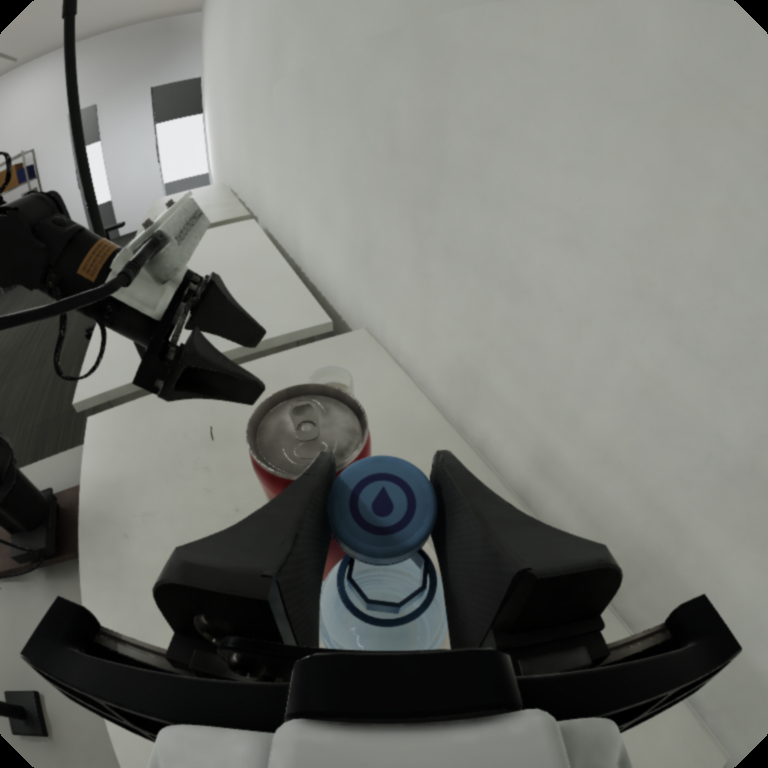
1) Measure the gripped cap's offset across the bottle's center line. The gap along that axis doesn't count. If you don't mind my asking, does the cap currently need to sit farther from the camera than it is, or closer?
closer

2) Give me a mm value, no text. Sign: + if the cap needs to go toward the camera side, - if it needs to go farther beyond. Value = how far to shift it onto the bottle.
15

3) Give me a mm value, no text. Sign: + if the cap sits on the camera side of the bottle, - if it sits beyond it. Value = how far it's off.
-15

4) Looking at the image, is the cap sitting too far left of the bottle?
Yes

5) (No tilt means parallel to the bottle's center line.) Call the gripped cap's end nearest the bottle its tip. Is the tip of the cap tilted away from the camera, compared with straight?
Yes
